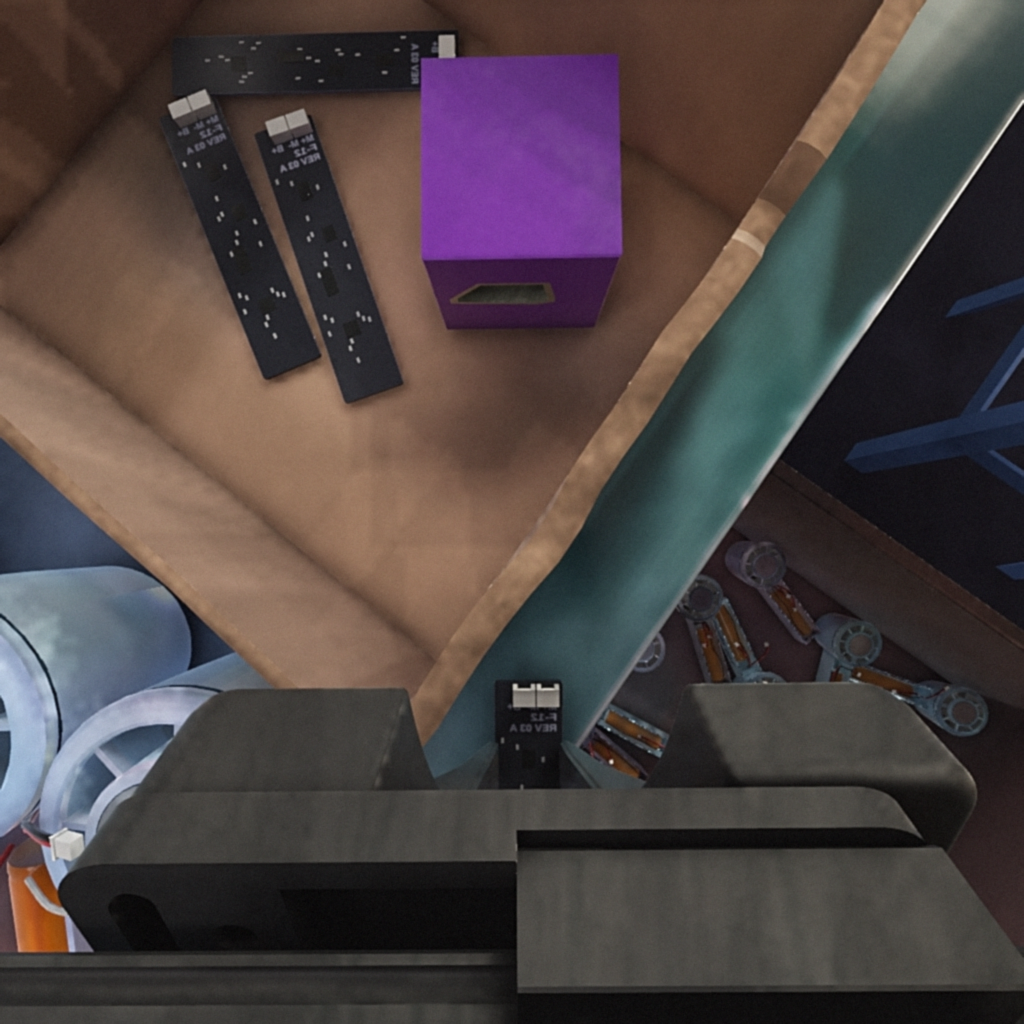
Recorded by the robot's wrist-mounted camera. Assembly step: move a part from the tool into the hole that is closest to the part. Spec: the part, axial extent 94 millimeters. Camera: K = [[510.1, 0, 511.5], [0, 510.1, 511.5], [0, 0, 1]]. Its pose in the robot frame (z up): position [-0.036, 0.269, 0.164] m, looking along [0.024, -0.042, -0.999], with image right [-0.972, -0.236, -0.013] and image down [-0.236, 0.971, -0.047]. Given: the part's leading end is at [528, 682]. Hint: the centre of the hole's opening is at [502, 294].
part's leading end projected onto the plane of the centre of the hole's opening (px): [524, 310]
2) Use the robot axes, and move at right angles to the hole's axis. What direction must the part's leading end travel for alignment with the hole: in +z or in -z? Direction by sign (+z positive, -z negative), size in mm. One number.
10
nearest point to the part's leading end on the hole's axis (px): [505, 694]
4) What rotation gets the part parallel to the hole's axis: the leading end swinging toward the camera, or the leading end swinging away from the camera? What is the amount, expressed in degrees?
9.9 deg away
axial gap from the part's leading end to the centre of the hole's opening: 108 mm
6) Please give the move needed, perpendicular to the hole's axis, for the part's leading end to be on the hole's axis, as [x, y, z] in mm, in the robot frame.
[6.0, 1.5, 10.2]
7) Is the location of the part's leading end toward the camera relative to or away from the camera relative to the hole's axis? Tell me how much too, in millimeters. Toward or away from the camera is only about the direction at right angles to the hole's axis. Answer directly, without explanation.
10 mm away
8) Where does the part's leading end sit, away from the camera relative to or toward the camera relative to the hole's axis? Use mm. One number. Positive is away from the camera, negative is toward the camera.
10
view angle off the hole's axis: 64.2 deg
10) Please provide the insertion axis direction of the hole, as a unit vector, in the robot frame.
[0.25, -0.97, 0.00]
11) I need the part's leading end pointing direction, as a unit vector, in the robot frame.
[0.24, -0.96, 0.17]
